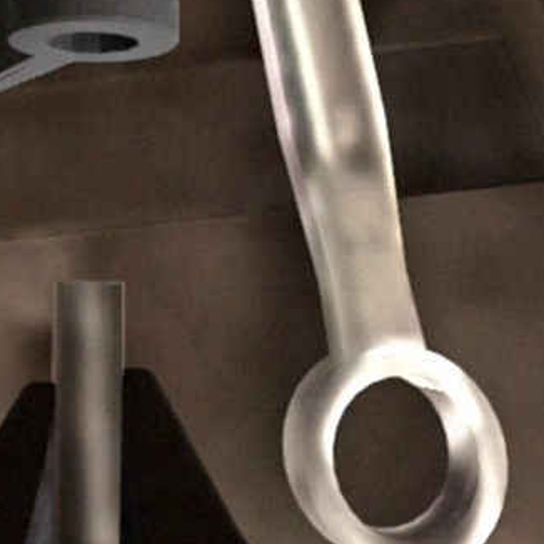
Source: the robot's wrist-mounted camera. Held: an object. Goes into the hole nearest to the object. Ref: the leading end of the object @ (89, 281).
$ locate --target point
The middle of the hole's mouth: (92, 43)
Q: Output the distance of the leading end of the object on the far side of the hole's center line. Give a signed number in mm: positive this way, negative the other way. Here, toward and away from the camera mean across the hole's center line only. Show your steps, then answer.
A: Leading end at (89, 281), hole at (92, 43)
Gap along the axis ≈ 28.0 mm
Pushed straight in, it lands at (91, 39)
Its miss has a component of 3.3 px toward the camera
Scale that way ≈ 1.98 px/mm
Offset = 3.3 / 1.98 = 1.7 mm
=> -1.7

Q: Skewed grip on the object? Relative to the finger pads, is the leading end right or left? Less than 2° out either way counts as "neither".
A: neither

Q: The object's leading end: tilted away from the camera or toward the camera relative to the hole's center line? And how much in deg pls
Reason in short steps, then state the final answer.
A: If it were straight, the object would be seen about 89° from end-on
It's seen about 91° from end-on
Its tail end leans 91 - 89 = 2° away from the camera, so its leading end points toward the camera
=> toward, 2°
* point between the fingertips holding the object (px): (88, 421)
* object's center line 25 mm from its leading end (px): (87, 527)
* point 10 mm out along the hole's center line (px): (91, 124)
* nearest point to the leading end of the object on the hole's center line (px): (90, 282)
